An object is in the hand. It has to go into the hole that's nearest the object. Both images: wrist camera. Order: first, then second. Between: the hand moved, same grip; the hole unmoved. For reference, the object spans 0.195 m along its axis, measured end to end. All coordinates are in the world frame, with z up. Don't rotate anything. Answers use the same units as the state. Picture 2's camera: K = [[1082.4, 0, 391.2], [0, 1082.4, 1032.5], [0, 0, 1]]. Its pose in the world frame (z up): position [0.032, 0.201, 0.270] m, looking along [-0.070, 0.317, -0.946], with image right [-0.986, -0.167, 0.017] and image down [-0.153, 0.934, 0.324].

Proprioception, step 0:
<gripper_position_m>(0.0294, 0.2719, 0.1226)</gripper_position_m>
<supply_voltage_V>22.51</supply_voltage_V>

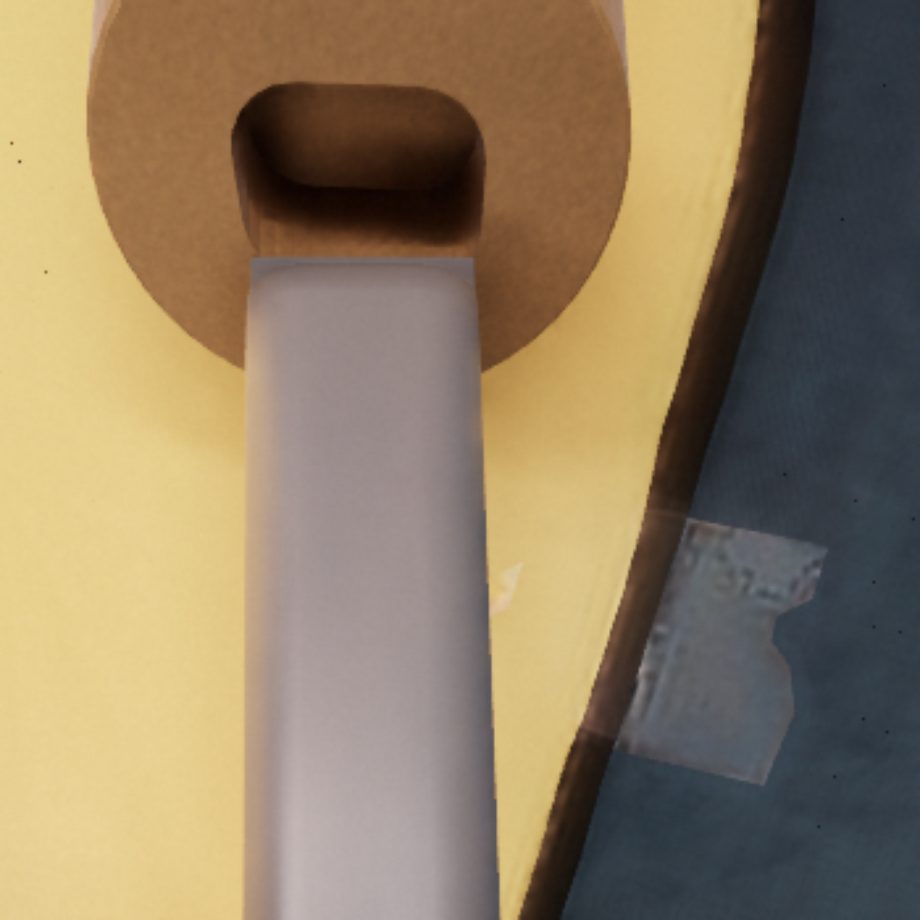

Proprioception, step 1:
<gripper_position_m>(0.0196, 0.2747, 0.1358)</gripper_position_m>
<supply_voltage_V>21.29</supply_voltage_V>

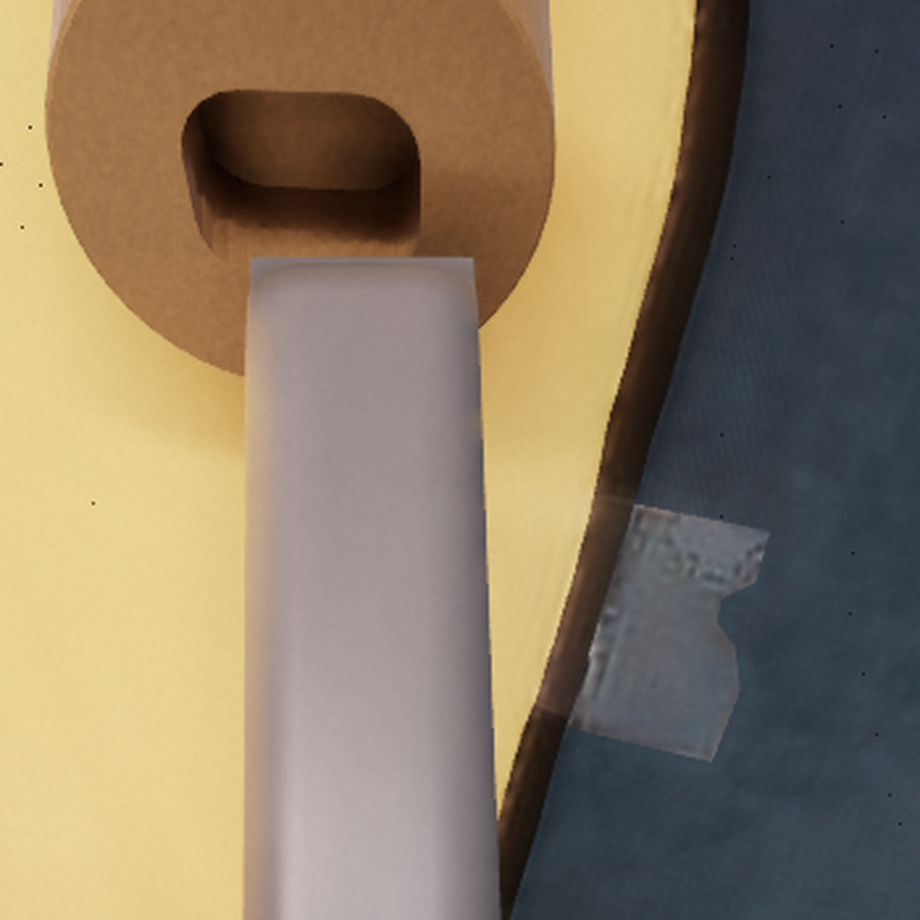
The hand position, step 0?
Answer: (0.0294, 0.2719, 0.1226)
